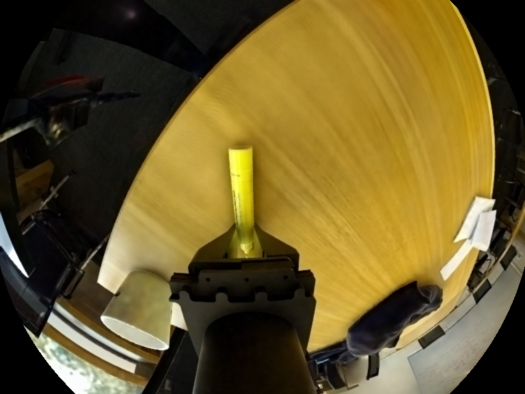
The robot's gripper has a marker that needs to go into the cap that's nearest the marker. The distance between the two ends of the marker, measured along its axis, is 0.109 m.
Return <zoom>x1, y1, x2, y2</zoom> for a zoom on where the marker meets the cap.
<zoom>190, 200, 290, 300</zoom>
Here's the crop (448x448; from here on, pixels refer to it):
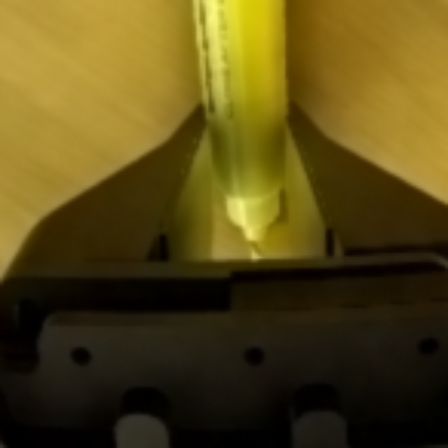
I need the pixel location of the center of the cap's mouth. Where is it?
[283, 239]
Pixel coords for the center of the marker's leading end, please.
[256, 239]
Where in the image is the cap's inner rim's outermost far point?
[281, 221]
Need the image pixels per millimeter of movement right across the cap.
4.3
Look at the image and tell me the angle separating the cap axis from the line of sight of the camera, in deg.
45°
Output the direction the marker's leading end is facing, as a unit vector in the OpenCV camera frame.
[0.01, 0.89, 0.45]
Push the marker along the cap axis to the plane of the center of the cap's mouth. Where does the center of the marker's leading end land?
[256, 241]
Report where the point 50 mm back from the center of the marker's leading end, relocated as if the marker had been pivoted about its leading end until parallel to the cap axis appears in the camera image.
[240, 61]
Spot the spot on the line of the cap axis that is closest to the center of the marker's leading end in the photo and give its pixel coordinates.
[283, 237]
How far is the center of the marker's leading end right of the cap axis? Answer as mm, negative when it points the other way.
-6.4
